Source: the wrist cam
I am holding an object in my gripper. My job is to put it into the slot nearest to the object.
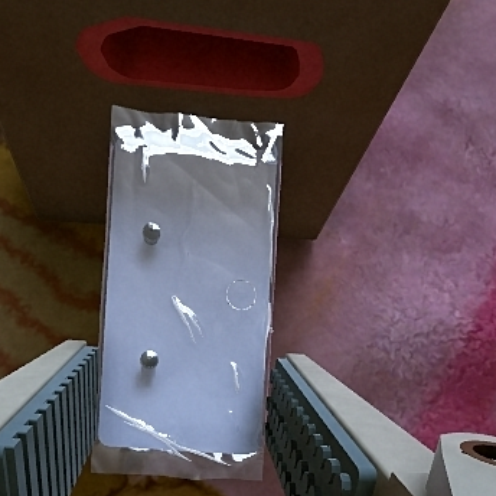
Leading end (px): [198, 114]
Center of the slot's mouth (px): [201, 60]
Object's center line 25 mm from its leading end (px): [191, 227]
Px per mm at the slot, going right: 4.8
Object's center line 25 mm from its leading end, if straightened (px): [195, 219]
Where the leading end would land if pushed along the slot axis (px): [199, 92]
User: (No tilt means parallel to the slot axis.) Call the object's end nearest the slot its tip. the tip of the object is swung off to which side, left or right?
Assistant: right
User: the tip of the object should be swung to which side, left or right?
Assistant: left
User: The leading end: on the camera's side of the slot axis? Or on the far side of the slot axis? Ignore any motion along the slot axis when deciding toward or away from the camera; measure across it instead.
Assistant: Far side
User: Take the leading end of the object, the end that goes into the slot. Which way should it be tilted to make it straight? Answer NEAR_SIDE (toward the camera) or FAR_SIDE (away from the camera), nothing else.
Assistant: FAR_SIDE
